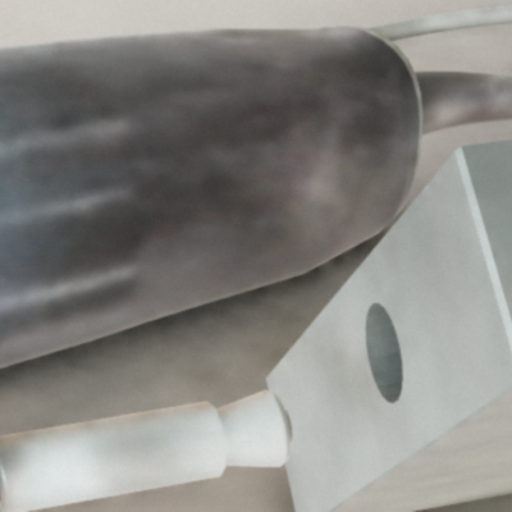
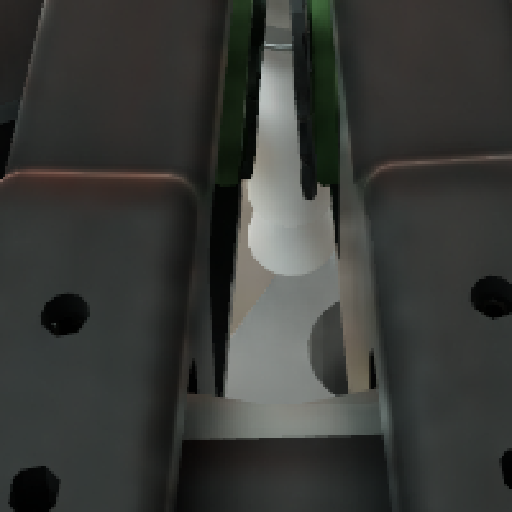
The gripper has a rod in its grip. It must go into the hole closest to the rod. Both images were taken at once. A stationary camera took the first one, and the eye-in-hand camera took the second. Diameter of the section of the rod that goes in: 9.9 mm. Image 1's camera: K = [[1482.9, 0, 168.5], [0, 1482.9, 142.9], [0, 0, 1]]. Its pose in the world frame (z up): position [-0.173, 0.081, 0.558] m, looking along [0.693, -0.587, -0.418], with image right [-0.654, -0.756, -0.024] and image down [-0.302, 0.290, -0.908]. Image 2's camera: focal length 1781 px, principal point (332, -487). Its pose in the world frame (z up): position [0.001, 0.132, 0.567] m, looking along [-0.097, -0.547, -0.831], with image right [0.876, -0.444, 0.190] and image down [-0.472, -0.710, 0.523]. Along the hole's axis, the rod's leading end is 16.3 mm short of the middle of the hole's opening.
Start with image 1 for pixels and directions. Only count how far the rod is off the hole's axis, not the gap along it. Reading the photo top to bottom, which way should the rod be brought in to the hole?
Toward the top

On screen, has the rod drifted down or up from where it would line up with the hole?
Down

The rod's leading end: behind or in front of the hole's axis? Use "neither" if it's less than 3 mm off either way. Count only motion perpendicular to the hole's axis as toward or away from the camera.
in front

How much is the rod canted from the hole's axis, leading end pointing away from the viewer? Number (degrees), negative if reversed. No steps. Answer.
0

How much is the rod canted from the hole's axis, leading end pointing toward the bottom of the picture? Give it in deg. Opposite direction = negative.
0

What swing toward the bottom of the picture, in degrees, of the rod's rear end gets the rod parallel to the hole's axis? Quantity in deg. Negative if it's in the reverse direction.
0
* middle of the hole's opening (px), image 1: (383, 352)
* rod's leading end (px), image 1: (287, 425)
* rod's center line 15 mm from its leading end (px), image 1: (174, 445)
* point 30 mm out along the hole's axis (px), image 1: (168, 387)
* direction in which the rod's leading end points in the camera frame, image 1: [0.97, -0.13, 0.21]
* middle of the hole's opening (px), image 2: (367, 348)
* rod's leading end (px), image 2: (292, 246)
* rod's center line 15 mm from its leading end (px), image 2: (291, 158)
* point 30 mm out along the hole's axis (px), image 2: (370, 180)
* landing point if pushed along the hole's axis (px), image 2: (294, 334)
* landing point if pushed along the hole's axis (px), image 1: (404, 405)

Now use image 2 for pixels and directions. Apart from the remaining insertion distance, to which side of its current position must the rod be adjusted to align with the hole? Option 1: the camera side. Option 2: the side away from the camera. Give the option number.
1

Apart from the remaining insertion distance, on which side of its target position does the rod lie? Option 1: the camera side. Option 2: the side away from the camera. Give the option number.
2
